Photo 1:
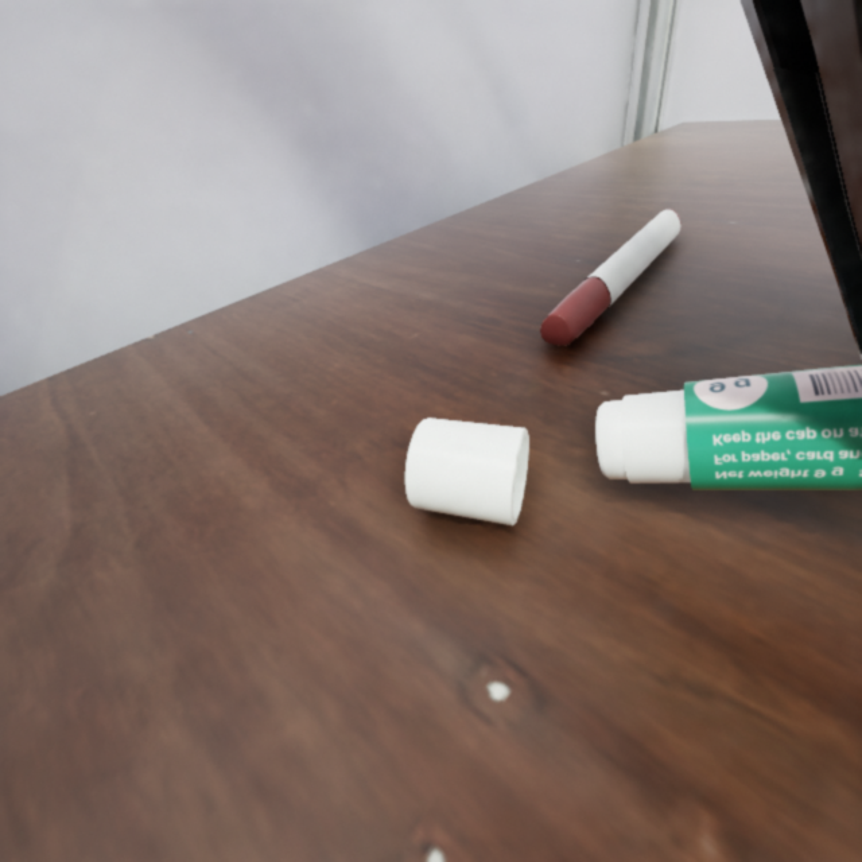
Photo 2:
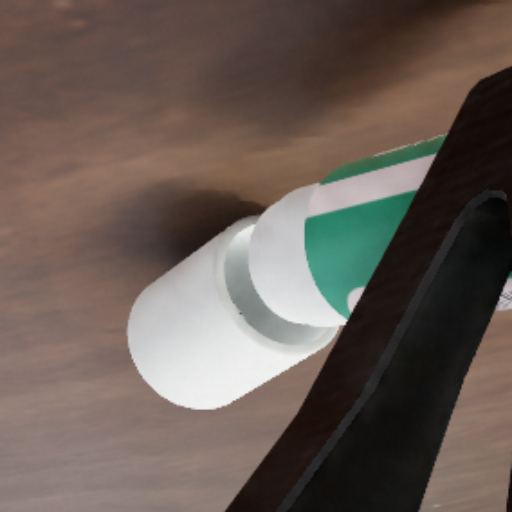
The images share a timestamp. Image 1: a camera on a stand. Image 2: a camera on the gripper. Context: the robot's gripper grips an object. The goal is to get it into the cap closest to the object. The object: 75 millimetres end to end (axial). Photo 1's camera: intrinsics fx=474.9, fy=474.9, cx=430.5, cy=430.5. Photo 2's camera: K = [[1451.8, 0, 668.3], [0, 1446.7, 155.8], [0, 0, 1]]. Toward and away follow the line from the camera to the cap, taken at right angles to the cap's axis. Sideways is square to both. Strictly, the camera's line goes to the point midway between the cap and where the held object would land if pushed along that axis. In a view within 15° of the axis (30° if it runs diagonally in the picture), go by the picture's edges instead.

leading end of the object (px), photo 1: [603, 440]
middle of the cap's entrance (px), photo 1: [521, 476]
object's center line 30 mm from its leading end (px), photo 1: [797, 430]
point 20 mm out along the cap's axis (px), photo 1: [628, 492]
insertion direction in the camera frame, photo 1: [-0.94, -0.11, 0.31]
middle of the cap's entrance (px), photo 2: [282, 283]
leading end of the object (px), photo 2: [298, 261]
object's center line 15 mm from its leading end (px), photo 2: [379, 243]
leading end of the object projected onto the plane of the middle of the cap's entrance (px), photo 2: [229, 307]
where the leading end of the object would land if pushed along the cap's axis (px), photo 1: [527, 432]
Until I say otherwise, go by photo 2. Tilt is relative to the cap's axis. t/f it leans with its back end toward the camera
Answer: true
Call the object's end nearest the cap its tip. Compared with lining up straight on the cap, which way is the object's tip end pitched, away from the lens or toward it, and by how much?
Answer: Away from the lens, 9°
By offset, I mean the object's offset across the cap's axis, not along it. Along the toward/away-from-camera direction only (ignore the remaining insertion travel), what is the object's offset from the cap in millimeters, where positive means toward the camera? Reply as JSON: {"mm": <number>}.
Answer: {"mm": 9.1}
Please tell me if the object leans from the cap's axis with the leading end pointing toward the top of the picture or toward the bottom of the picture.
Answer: up
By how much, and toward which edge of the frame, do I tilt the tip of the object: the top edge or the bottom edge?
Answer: 13° toward the bottom edge
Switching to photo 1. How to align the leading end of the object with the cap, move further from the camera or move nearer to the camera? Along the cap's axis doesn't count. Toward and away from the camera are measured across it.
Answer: nearer
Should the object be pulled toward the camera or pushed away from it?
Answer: pulled
